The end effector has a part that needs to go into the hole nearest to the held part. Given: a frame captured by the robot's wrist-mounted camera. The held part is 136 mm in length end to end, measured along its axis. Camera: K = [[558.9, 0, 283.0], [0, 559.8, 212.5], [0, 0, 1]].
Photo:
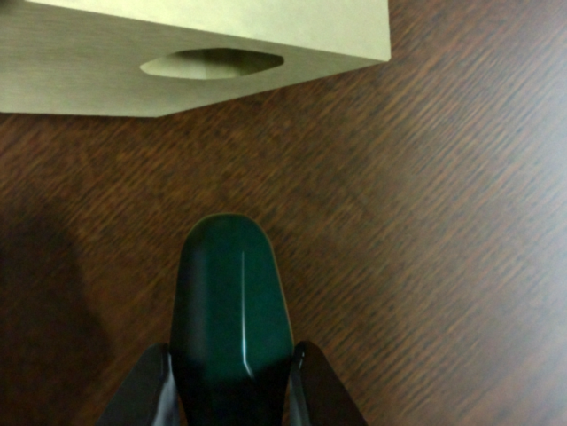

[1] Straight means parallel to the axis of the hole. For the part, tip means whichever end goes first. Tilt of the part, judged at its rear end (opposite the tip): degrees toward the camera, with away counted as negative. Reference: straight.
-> 4°
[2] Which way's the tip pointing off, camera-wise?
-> Away from the camera.
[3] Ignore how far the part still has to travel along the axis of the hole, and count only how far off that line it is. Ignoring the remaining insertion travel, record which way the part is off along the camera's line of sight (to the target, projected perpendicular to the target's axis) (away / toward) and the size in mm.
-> Away, 4.5 mm
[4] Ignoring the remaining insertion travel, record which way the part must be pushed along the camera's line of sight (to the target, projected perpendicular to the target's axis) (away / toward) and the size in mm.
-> Toward, 4.5 mm
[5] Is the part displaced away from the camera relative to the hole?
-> Yes
